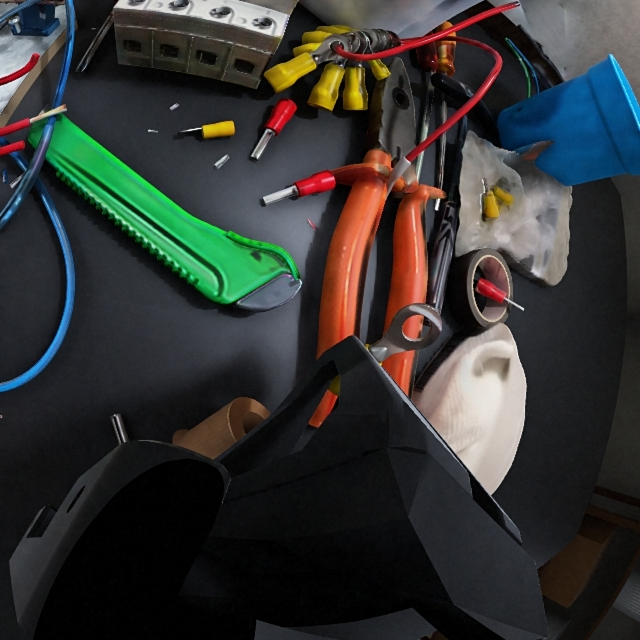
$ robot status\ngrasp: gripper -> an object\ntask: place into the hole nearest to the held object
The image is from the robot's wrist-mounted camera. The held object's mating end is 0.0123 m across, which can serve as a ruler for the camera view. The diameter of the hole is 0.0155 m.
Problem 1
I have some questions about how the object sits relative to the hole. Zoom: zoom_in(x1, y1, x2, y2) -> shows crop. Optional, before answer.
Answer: zoom_in(170, 260, 460, 550)
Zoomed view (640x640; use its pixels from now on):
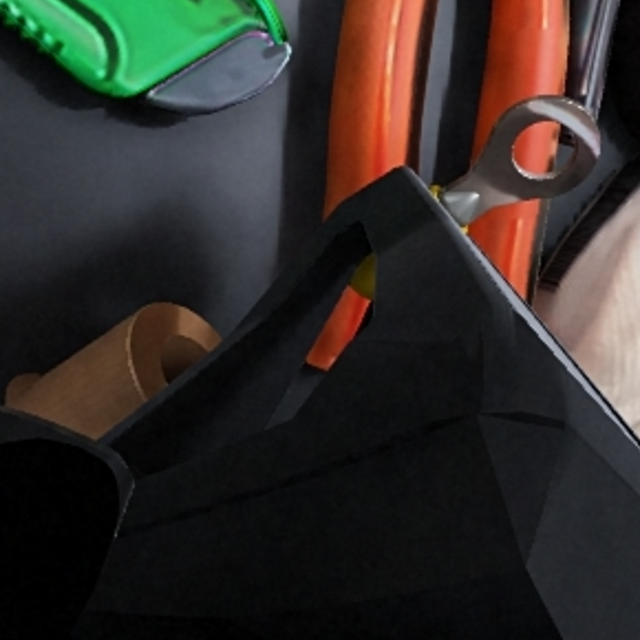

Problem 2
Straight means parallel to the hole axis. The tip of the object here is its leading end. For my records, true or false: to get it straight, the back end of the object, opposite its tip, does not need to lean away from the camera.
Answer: False

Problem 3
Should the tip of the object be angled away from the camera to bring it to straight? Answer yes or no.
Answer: no

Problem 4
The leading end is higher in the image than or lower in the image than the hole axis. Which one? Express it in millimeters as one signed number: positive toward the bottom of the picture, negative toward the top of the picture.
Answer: -0.9

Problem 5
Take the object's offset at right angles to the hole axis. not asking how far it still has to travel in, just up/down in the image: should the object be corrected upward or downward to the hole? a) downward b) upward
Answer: a

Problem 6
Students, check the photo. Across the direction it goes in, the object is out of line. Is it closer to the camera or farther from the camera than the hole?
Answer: Farther

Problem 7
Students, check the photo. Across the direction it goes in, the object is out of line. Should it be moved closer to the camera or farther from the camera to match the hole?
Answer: Closer
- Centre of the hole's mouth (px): (194, 375)
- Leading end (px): (356, 268)
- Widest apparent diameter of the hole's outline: 91 px
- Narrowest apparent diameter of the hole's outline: 53 px
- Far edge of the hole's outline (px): (216, 362)
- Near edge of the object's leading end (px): (342, 277)
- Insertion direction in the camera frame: [-0.77, 0.57, 0.28]
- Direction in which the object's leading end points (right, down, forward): [-0.75, 0.55, 0.37]
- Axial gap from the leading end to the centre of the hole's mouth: 31.7 mm
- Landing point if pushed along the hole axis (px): (218, 354)
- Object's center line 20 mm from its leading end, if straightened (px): (457, 202)
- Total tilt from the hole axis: 5°
